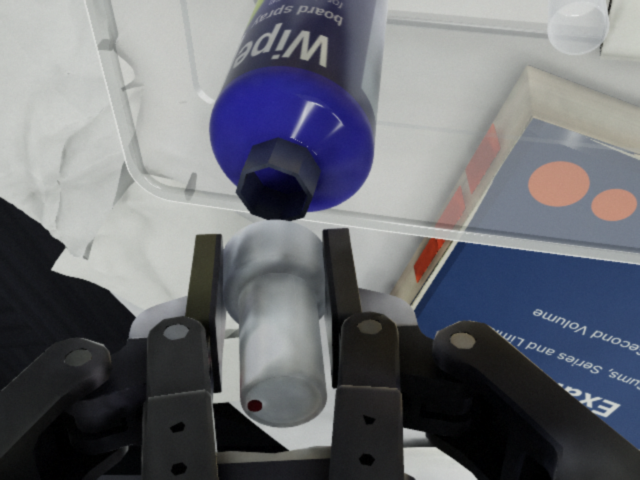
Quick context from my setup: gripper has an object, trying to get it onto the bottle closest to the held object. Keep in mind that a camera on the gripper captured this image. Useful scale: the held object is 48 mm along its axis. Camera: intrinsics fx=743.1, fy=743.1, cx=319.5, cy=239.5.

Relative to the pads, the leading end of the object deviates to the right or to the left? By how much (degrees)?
0 deg

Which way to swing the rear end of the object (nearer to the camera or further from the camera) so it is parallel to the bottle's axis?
Further

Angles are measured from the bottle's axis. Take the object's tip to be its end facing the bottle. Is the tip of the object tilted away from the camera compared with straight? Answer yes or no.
yes

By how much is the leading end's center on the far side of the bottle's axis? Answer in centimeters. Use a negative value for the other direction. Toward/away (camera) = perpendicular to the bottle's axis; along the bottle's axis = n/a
+0.12

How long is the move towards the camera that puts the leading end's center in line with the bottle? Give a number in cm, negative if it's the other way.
+0.12

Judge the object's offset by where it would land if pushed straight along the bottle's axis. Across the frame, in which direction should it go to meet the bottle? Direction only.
left

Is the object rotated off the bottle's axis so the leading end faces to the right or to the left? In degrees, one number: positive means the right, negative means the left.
-12

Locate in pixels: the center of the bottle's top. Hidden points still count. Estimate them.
[273, 194]

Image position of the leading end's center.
[274, 260]

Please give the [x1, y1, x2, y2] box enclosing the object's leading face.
[222, 219, 327, 299]

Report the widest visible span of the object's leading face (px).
105 px

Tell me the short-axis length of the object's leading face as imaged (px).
80 px

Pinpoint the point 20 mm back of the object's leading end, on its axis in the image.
[275, 313]

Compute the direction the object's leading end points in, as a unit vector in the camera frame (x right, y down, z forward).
[-0.05, -0.62, 0.78]

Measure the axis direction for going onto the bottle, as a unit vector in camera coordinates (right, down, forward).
[0.20, -0.69, 0.70]

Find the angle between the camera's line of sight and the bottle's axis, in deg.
44 deg

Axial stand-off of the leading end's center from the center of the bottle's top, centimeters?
2.24 cm

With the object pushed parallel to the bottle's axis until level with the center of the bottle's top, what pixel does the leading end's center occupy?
[293, 205]

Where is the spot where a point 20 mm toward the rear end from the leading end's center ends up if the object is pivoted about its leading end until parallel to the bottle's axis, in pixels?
[255, 318]

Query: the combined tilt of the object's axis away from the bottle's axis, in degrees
16 deg
